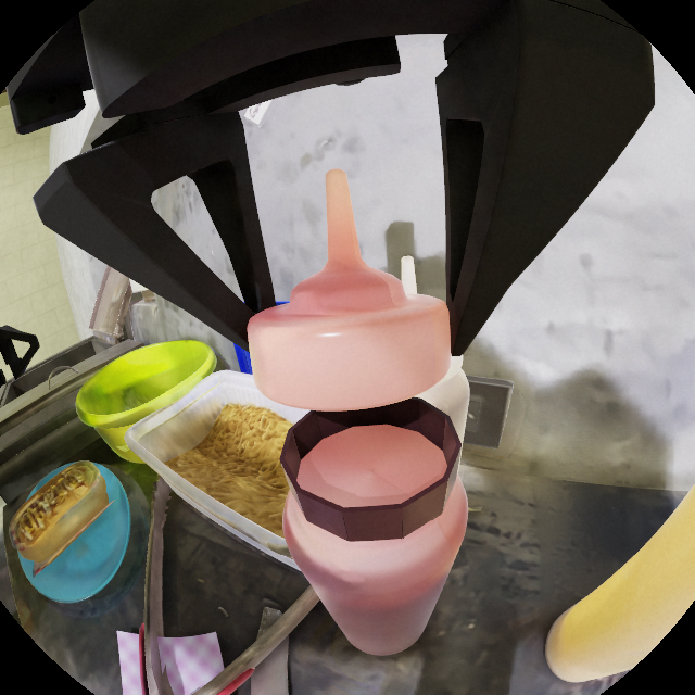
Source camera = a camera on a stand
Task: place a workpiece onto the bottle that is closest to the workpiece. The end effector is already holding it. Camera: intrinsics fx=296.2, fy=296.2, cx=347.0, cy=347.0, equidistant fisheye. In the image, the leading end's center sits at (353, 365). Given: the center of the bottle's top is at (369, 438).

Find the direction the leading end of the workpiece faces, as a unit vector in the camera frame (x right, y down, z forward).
[0.09, 0.96, 0.26]
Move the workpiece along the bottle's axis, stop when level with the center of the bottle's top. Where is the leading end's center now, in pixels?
(359, 414)
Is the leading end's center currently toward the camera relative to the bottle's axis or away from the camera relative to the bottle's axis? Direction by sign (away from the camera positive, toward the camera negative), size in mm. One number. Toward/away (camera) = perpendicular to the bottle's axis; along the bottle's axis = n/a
11.5
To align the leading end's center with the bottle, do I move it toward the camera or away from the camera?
toward
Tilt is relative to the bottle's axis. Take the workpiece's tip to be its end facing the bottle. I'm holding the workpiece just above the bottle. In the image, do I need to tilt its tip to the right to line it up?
Yes
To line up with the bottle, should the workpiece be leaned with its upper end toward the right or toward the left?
Its upper end should be leaned toward the left.
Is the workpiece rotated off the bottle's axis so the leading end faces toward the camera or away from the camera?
toward
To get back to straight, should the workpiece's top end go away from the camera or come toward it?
Toward
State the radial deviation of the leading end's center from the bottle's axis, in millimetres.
11.7
